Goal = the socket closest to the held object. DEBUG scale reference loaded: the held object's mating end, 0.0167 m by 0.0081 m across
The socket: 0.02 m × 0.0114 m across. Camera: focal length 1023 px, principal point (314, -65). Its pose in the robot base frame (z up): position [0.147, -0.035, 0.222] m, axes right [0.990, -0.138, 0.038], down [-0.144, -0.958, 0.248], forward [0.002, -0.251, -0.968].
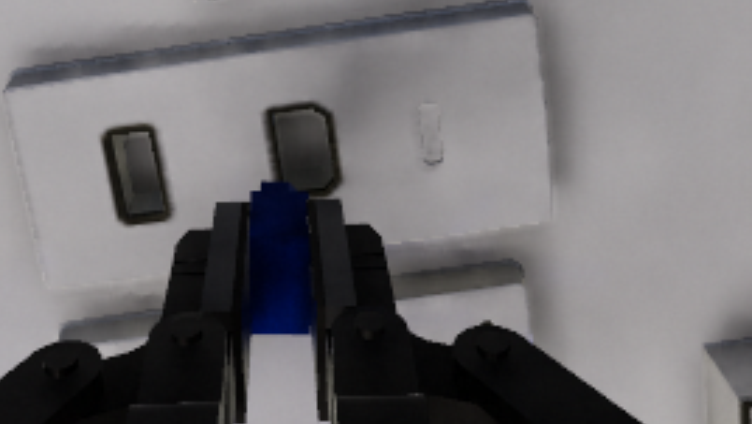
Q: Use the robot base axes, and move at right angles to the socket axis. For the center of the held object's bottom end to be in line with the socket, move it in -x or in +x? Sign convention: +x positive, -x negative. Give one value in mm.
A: +7.2
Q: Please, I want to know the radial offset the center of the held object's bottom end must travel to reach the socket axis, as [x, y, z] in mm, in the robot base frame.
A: [7.2, 8.3, 0.0]
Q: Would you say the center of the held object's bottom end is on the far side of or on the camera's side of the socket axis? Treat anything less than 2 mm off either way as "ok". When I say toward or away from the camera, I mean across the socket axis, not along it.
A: Far side
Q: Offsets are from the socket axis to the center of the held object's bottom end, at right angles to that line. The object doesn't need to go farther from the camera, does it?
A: No, it doesn't.
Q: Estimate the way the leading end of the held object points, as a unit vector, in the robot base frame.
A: [-0.01, 0.00, -1.00]
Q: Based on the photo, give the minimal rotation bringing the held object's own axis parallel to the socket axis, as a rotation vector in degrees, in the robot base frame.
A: [0, -1, 0]
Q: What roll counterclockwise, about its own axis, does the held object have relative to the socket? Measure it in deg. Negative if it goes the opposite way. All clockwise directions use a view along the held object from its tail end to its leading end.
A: -10
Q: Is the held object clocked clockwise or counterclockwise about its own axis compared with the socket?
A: Clockwise
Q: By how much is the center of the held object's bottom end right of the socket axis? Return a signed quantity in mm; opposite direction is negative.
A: -6.2
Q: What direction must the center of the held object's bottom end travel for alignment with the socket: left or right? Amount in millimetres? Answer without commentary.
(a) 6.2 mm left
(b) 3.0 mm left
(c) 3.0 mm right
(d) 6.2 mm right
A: d
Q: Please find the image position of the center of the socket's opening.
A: (304, 152)
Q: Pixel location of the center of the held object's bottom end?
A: (277, 216)
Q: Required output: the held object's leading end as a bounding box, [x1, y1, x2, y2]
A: [258, 180, 297, 251]
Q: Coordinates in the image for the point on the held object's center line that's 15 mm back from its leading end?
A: (279, 255)
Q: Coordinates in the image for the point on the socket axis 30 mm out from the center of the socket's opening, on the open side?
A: (308, 222)
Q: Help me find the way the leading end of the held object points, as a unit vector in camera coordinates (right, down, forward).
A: [-0.05, -0.25, 0.97]
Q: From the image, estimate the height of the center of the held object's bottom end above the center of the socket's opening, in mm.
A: 11.3
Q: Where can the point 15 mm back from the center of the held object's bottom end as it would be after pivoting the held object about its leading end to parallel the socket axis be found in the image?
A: (278, 255)
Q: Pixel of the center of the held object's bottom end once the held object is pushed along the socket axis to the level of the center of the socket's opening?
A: (277, 190)
